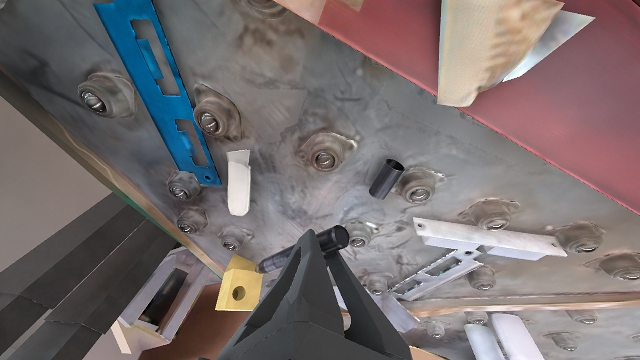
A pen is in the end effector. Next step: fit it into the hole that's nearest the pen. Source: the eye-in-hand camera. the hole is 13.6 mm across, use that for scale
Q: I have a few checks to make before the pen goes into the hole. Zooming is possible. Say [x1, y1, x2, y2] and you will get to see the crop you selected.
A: [210, 230, 310, 330]
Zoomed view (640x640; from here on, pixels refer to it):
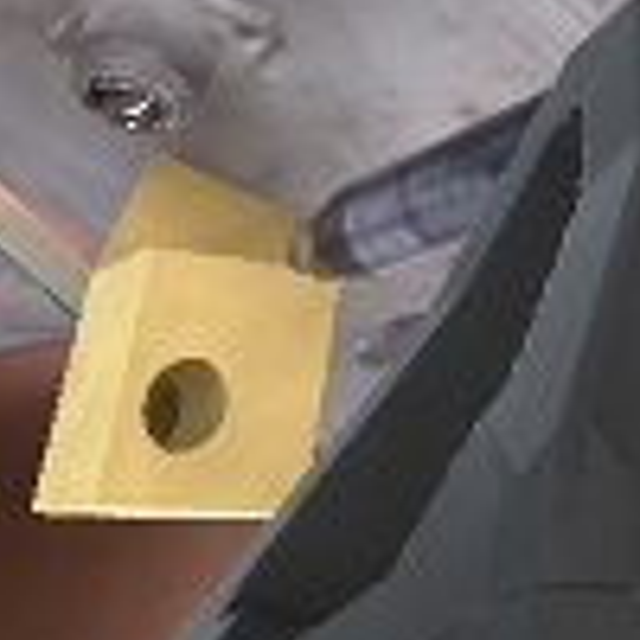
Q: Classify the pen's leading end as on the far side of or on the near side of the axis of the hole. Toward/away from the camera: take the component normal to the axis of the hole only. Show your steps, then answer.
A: Leading end at [292, 260], hole at [186, 404]
Gap along the axis ≈ 16.4 mm
Pushed straight in, it lands at [256, 273]
Its miss has a component of 90.1 px to the far side
Scale that way ≈ 6.16 px/mm
Offset = 90.1 / 6.16 = 14.6 mm
Final answer: Far side
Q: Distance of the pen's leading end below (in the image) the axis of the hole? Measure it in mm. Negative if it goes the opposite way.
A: -16.3
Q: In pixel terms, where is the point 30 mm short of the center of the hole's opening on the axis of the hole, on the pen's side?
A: [252, 389]
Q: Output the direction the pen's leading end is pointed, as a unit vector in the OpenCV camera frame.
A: [-0.58, 0.45, 0.68]
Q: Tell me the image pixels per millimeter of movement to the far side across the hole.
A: 6.5
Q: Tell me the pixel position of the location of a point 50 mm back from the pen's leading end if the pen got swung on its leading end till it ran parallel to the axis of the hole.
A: [426, 207]
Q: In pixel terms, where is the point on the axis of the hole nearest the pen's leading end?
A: [220, 396]
